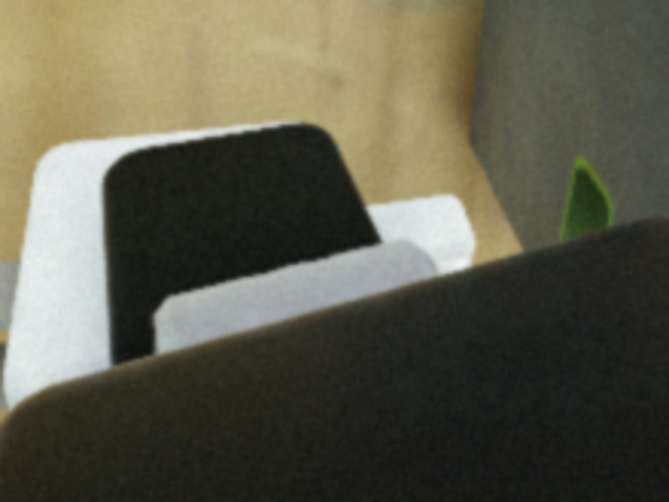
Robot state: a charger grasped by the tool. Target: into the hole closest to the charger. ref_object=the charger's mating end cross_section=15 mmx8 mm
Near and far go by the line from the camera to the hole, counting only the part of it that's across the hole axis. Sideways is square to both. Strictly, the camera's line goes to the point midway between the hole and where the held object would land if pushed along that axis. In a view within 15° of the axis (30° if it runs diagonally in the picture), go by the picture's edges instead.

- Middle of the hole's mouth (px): [583, 232]
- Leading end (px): [458, 255]
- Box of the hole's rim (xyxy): [559, 158, 611, 306]
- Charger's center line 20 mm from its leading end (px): [283, 286]
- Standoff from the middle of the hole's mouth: 17.3 mm
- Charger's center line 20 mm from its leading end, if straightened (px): [282, 284]
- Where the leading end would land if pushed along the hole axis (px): [591, 233]
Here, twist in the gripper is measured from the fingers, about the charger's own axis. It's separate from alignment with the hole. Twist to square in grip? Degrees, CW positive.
-10°
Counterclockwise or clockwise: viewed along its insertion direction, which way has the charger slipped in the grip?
It has slipped clockwise in the grip.
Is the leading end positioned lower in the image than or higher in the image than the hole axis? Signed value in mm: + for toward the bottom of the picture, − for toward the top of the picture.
0.4
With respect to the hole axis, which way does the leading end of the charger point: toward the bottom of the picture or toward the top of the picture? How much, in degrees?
1° up
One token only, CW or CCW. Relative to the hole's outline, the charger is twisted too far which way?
CW
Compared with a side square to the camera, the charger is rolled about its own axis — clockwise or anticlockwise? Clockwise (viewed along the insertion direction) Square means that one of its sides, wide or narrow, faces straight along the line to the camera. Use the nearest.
Anticlockwise
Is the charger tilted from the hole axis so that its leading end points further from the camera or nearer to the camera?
Further
